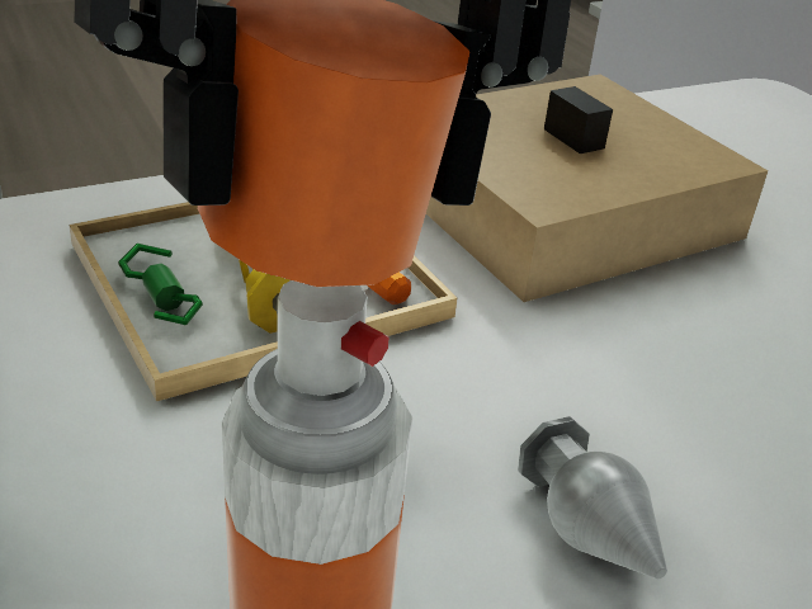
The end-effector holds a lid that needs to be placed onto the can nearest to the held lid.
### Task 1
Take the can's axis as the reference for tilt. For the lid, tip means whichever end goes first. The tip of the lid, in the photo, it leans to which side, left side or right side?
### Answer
left
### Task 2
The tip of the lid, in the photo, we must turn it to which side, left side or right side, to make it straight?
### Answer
right
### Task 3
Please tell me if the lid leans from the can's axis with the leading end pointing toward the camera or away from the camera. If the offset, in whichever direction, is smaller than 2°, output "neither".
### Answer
neither
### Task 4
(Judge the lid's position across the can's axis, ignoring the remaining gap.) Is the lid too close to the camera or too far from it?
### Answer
Too close
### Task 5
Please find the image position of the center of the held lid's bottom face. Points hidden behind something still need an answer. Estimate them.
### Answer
(310, 224)
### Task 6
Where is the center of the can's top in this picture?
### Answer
(322, 296)
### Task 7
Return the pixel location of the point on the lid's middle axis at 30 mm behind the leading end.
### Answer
(339, 81)
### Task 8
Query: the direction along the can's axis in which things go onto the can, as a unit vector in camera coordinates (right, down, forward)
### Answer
[-0.08, 0.82, 0.57]
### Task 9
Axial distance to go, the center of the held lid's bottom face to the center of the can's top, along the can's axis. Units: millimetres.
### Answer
18.1 mm
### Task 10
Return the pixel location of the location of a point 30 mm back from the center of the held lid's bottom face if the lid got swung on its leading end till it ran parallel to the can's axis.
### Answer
(313, 78)
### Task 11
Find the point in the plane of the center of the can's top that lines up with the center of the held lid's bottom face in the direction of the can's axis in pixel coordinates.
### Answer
(308, 300)
